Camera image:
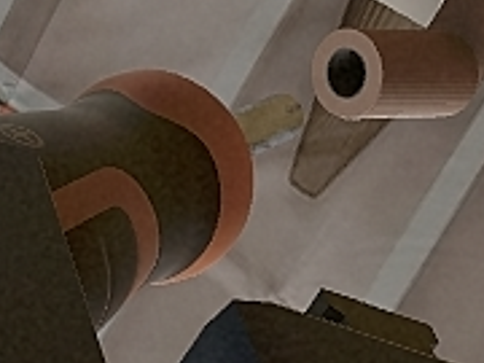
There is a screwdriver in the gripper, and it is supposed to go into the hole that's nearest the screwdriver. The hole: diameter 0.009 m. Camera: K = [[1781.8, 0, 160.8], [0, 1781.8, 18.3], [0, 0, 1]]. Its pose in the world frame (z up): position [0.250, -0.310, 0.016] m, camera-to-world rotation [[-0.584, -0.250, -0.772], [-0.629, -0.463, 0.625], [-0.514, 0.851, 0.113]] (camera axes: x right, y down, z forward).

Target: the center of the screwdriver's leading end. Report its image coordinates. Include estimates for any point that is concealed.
(282, 116)
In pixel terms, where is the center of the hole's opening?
(346, 73)
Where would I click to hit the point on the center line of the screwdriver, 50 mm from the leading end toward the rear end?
(158, 171)
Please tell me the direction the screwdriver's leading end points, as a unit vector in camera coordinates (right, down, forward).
[0.44, -0.12, 0.89]
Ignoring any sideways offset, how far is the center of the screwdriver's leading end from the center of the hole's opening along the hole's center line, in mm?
21.4 mm
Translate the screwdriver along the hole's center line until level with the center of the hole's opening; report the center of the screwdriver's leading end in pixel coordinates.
(356, 114)
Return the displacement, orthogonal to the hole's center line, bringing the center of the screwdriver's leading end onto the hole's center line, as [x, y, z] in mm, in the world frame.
[1.4, 5.8, -5.4]
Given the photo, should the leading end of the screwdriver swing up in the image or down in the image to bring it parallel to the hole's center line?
Down
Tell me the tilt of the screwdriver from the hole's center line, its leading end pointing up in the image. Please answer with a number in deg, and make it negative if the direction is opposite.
9
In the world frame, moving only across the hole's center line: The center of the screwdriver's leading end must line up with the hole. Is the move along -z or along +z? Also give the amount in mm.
-z, 5.4 mm
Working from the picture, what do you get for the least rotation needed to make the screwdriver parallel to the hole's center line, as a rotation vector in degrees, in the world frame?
[-5, -1, 19]
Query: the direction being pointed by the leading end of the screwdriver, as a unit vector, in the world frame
[-0.91, 0.34, -0.23]
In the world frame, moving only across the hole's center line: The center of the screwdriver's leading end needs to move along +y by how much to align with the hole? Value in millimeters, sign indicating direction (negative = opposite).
5.8
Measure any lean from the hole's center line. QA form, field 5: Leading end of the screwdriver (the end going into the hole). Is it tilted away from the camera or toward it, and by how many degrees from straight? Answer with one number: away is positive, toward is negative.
18°
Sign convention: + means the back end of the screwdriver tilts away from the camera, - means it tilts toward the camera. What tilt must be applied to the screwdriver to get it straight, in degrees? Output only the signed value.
+18
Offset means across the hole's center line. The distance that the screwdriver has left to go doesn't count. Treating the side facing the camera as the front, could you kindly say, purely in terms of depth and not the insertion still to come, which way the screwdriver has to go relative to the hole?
Toward the back
